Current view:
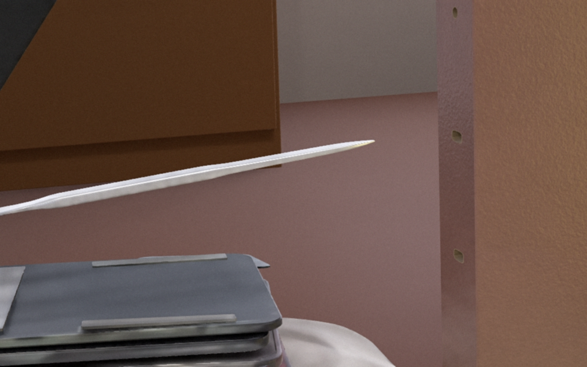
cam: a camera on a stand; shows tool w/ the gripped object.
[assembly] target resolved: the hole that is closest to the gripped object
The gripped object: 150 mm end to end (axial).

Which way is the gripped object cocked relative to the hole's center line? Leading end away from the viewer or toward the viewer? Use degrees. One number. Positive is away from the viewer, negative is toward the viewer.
-2
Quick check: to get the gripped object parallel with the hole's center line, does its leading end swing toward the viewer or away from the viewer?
Away
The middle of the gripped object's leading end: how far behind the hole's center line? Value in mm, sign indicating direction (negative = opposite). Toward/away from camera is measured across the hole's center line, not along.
2.3
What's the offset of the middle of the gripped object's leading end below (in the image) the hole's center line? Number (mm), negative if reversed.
-1.6
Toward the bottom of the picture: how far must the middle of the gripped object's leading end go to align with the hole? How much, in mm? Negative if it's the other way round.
1.6
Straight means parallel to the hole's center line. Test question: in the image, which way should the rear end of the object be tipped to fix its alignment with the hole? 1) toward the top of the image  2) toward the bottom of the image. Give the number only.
1
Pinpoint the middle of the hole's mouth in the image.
(456, 136)
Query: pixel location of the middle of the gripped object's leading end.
(374, 140)
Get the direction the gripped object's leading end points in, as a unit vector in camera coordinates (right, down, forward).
[0.94, -0.18, 0.28]
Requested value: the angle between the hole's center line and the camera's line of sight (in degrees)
65°
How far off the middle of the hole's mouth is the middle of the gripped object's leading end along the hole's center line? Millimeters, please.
26.2 mm
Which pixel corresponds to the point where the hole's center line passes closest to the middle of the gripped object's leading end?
(377, 145)
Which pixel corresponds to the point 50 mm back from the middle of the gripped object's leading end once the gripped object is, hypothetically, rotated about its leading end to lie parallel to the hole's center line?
(215, 159)
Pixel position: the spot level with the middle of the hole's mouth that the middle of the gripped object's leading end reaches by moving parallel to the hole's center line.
(453, 131)
